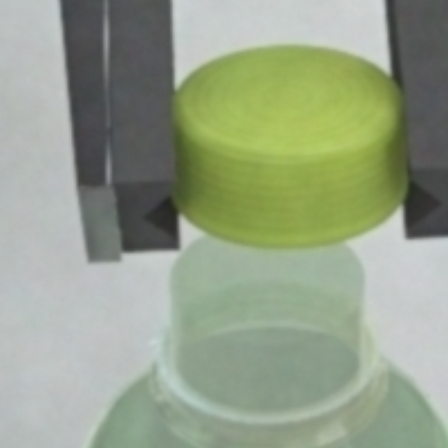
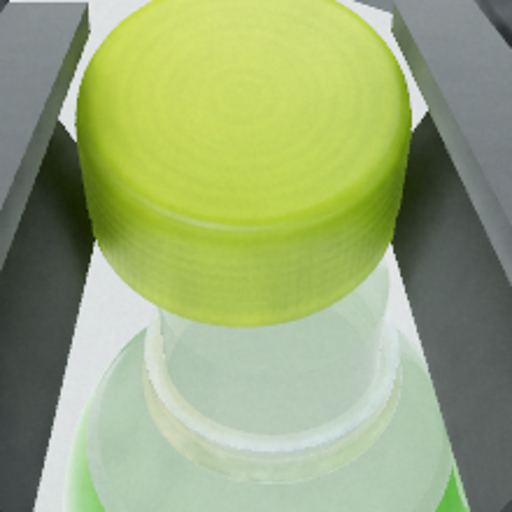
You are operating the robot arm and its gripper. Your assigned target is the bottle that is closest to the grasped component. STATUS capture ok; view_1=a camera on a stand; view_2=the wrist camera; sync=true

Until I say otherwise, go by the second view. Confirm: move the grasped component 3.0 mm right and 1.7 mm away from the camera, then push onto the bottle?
No. Swing the grasped component's upper end 5° away from the camera, pivoting on its bottom. Then make that move, and slide it straight on.
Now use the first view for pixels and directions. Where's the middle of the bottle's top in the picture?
(267, 279)
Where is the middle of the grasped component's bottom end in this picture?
(288, 184)
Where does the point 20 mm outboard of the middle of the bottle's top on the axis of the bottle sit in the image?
(264, 156)
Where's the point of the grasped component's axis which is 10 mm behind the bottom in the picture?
(287, 116)
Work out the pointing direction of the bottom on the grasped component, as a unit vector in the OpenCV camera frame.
[0.01, 0.89, 0.47]
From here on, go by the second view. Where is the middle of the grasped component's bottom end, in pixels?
(243, 195)
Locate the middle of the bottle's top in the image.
(272, 279)
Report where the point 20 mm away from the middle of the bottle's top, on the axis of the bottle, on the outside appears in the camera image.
(275, 135)
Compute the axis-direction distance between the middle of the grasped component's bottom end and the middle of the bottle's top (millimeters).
14.2
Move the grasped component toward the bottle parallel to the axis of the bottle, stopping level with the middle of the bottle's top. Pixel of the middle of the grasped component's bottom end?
(245, 291)
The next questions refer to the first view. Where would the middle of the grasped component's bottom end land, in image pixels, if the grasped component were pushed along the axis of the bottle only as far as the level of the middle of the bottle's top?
(289, 270)
